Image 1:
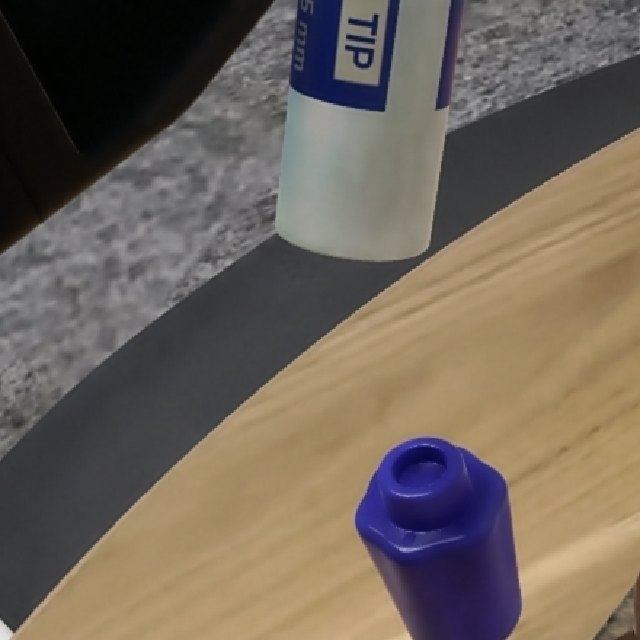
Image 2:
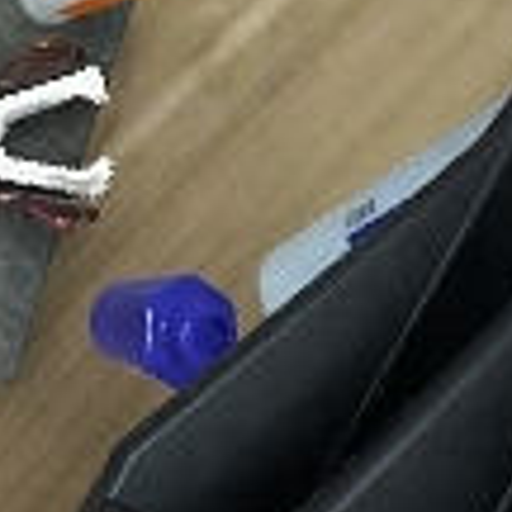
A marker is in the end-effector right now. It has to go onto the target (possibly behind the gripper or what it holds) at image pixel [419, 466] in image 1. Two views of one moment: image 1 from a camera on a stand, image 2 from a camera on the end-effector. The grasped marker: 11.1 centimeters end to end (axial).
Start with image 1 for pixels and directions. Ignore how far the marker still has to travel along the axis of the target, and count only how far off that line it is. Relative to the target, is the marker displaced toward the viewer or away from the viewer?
Away from the viewer
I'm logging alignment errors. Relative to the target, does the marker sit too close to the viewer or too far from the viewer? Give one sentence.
It sits too far from the viewer.
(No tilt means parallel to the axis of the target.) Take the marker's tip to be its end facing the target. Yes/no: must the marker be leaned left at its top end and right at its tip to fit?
yes
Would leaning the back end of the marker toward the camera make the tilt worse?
No
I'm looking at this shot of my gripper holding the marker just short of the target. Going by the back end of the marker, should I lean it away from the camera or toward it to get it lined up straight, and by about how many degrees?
Toward the camera, 19°
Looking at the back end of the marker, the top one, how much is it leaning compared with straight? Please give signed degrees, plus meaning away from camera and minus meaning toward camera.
+19°
